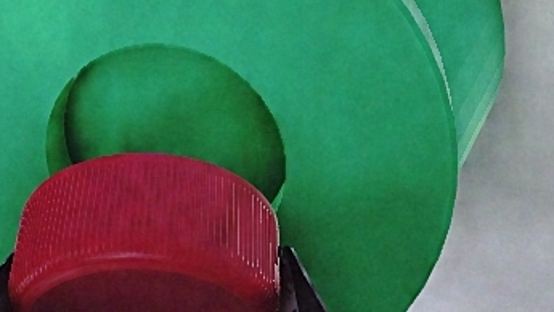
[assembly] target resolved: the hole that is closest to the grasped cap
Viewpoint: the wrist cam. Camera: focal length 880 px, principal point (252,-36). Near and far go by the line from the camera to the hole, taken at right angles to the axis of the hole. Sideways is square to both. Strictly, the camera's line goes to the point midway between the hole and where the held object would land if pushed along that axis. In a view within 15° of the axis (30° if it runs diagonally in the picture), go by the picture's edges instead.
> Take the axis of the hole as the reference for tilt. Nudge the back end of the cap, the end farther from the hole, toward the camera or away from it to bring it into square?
Toward the camera

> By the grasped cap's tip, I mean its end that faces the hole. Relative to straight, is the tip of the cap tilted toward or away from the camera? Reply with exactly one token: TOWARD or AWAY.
TOWARD

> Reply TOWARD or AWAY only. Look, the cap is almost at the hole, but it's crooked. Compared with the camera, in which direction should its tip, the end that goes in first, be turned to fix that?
AWAY

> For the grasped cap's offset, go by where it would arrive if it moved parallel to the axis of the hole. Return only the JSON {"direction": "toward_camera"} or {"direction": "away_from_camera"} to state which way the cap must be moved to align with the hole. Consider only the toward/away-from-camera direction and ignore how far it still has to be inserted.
{"direction": "toward_camera"}

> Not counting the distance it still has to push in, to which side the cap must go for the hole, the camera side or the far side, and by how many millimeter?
To the camera side, 1 mm.

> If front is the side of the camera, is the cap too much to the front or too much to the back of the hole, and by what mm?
Too much to the back, 1 mm.

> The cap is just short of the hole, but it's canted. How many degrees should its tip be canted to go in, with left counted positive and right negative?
-18.8°

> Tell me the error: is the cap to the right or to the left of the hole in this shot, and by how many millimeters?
To the right, 3 millimeters
